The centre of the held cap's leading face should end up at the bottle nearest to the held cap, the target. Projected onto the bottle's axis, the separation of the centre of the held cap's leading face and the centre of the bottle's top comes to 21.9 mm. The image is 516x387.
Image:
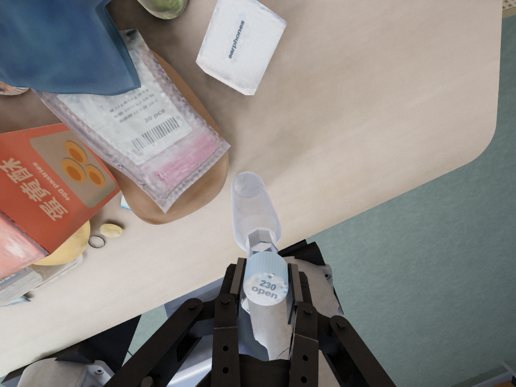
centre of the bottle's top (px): (263, 253)
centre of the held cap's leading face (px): (266, 268)
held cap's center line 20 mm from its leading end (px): (265, 287)
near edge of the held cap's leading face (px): (262, 250)
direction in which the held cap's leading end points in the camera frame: [0.07, -0.36, 0.93]
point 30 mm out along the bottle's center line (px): (268, 278)
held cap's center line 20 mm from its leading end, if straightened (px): (271, 287)
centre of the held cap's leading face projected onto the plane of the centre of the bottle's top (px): (262, 250)

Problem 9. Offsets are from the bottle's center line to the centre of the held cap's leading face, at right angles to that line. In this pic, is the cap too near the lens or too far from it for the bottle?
Too near

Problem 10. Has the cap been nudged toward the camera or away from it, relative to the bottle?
Toward it

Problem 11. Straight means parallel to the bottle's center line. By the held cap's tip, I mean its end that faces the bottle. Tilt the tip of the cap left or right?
Left

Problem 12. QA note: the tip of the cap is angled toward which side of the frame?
Right

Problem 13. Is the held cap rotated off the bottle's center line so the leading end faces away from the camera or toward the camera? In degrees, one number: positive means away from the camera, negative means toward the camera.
5

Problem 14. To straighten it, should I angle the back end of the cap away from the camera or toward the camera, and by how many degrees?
Away from the camera, 5 degrees
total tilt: 12 deg
